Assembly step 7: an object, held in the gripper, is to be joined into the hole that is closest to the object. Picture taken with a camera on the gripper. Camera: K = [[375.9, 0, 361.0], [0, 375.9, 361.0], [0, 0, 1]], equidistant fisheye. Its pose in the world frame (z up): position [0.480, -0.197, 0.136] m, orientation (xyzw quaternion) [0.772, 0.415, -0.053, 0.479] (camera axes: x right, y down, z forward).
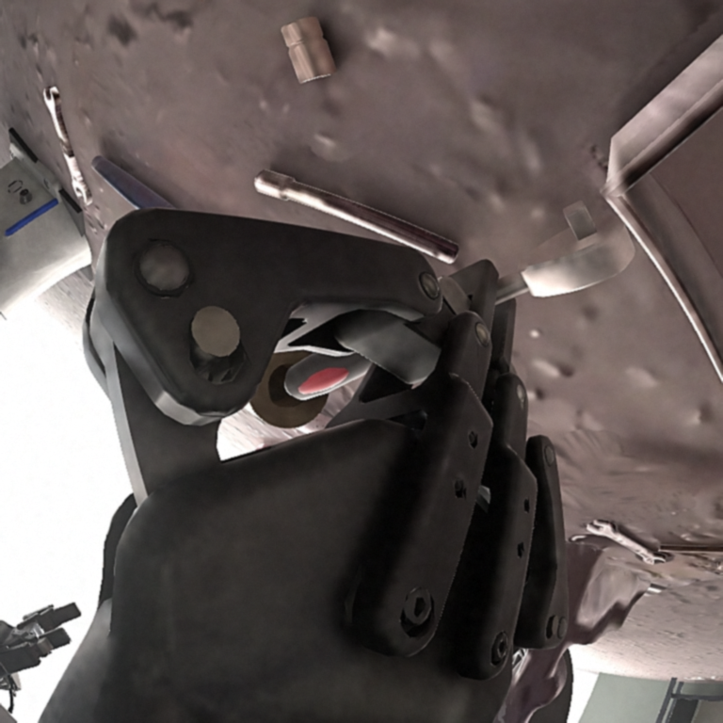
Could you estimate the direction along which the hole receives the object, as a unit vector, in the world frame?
[0.00, -0.97, -0.25]

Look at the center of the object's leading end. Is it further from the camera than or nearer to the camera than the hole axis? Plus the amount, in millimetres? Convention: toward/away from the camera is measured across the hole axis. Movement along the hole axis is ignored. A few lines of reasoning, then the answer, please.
Leading end at (292, 386), hole at (289, 385)
Gap along the axis ≈ 5.0 mm
Pushed straight in, it lands at (289, 385)
Its miss has a component of 0.2 px further from the camera
Scale that way ≈ 1.91 px/mm
Offset = 0.2 / 1.91 = 0.1 mm
=> 0.1 mm further

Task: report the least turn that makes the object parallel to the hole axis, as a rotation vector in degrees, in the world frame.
[25, 0, 2]

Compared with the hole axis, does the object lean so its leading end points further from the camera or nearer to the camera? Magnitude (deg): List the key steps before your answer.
Leading end at (292, 386)
50 mm back along its center line: (362, 353)
If it were straight, that would be at (330, 392)
The difference has a component of 30.8 px further from the camera
At about 2.4 px/mm, that's 30.8 / 2.4 = 12.8 mm
Its back end leans asin(12.8 / 50) = 15° that way, so its leading end points nearer to the camera
=> 15° nearer

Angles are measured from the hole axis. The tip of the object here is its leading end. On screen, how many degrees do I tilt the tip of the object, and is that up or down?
20°, up

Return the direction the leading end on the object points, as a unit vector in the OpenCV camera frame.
[-0.68, 0.30, 0.66]

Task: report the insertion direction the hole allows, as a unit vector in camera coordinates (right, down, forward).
[-0.45, 0.01, 0.89]

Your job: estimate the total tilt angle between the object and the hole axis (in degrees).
25
